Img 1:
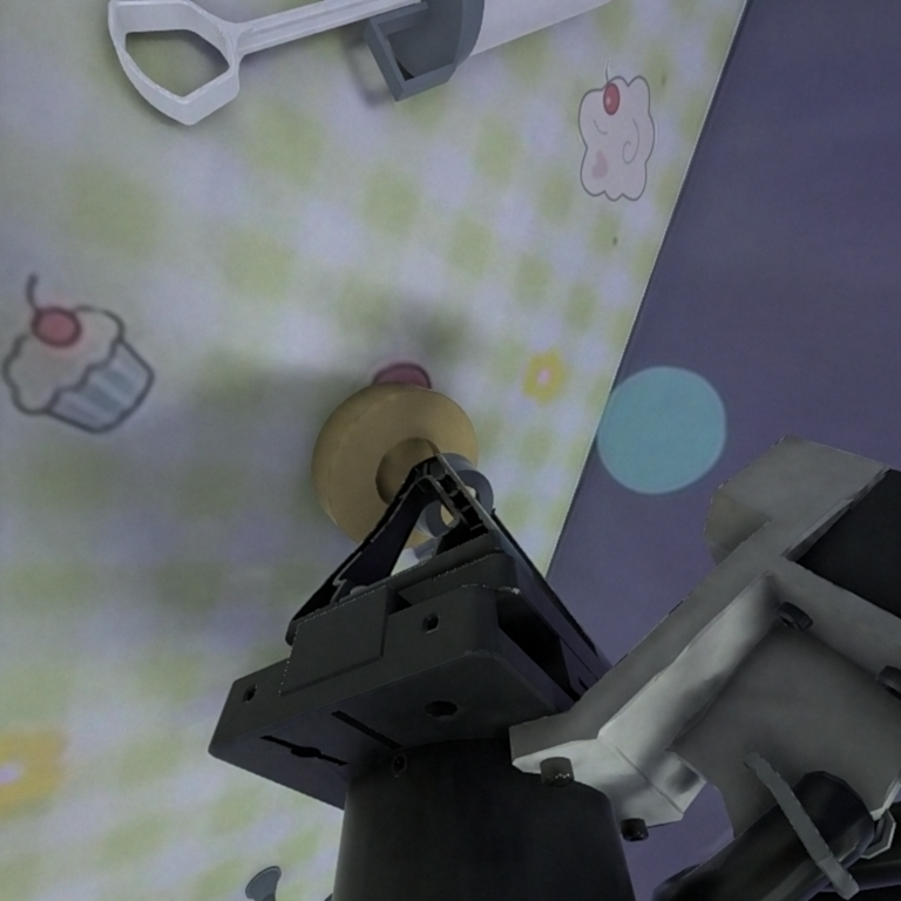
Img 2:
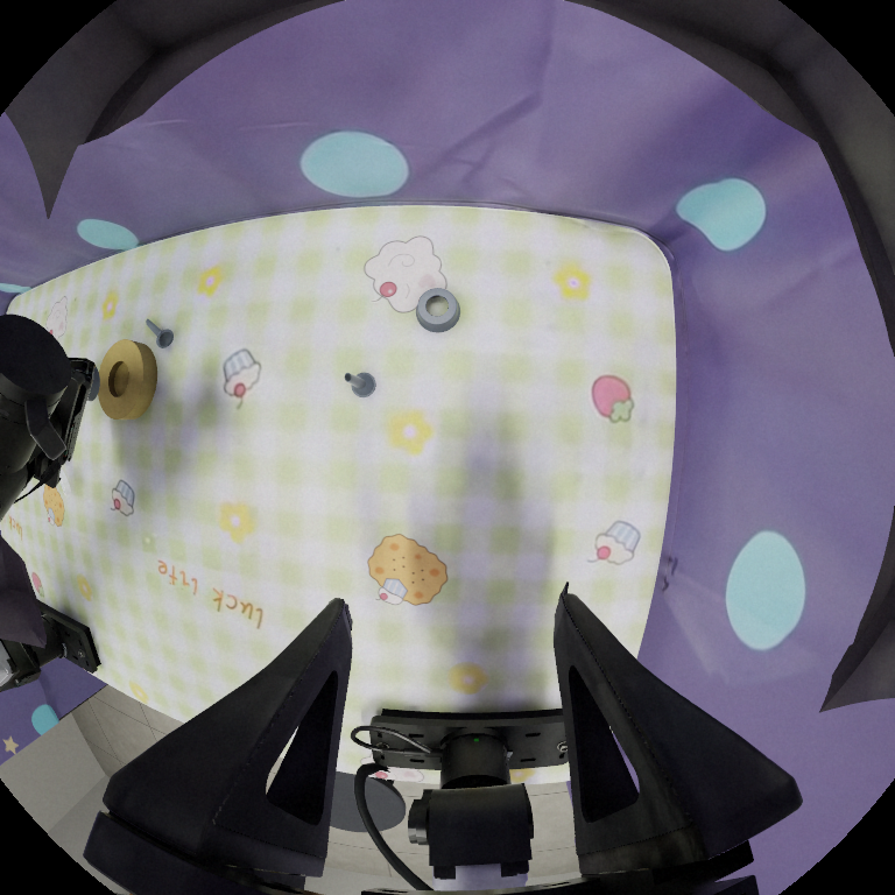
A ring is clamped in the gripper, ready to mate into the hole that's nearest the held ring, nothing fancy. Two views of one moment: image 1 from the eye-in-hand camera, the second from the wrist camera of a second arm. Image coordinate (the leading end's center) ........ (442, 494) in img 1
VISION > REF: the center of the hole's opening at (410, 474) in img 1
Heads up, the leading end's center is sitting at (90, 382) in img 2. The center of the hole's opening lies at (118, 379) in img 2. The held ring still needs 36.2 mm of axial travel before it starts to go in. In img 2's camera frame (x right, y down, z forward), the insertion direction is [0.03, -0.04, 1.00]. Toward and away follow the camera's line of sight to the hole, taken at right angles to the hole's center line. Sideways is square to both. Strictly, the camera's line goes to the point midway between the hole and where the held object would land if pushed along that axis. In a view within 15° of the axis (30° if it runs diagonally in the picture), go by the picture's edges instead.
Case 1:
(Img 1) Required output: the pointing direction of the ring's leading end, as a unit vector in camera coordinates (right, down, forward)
[-0.48, -0.25, 0.84]
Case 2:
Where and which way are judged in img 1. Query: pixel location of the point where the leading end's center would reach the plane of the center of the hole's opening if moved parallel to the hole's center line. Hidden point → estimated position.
(401, 467)
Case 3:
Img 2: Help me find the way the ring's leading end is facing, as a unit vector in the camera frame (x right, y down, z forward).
[0.06, -0.16, 0.99]
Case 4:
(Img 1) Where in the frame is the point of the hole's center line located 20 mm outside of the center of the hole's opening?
(432, 488)
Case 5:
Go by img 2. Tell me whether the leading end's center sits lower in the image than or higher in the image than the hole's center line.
lower
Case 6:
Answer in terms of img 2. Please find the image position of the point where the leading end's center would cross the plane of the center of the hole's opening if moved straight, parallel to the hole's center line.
(116, 385)
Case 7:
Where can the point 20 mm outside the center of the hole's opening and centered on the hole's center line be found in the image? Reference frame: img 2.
(104, 377)
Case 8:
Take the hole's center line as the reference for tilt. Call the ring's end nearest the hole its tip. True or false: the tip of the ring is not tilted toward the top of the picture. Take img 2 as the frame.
False
